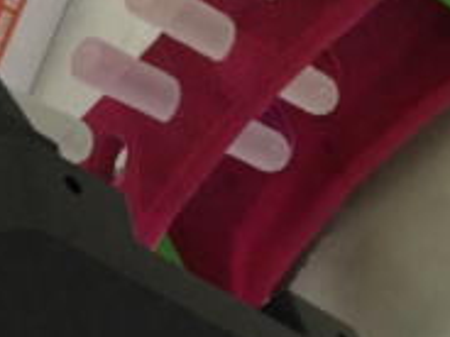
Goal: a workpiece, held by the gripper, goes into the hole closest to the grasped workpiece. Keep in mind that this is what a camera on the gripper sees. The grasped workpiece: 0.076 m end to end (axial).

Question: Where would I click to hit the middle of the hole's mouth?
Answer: [106, 157]

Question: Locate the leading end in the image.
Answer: [86, 148]

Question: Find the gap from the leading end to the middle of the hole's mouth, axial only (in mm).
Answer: 10

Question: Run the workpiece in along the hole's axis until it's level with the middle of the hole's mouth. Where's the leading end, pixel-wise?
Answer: [114, 160]

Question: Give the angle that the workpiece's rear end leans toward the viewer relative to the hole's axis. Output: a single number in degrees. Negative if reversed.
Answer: -1

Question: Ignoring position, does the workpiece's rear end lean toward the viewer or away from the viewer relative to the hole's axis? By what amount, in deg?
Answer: 1° away

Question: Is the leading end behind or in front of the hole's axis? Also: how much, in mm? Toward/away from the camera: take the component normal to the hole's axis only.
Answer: 3 mm in front

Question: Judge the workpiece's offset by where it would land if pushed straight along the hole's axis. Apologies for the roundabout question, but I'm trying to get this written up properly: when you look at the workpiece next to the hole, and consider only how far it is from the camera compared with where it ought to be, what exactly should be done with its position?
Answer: Move it farther from the camera
